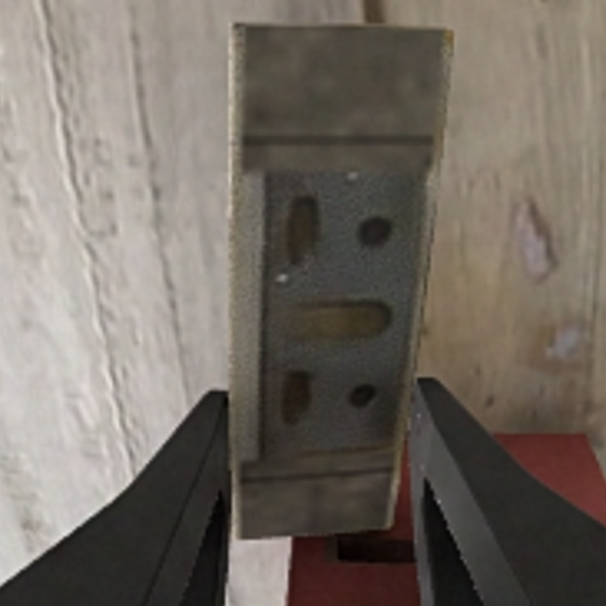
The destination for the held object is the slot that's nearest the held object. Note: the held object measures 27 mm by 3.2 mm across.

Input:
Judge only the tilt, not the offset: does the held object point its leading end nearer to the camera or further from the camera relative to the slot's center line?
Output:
Further
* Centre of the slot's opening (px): [426, 552]
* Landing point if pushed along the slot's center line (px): [311, 535]
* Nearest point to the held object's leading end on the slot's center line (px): [427, 546]
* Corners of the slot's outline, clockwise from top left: [337, 537], [509, 541], [515, 564], [336, 561]

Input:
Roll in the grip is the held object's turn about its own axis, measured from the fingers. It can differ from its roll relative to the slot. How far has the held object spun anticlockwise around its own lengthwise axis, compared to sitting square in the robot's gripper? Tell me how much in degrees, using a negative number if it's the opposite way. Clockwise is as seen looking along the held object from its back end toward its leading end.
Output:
9
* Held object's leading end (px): [311, 529]
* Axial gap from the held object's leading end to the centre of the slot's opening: 1.4 mm
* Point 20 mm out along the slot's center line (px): [443, 459]
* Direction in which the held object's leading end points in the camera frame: [-0.05, 0.93, 0.36]
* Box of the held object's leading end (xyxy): [229, 515, 392, 542]

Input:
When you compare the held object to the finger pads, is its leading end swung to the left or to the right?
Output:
Left

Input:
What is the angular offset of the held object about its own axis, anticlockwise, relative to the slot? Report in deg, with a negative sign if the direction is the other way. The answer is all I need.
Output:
12

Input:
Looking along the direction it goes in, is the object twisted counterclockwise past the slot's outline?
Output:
Yes.
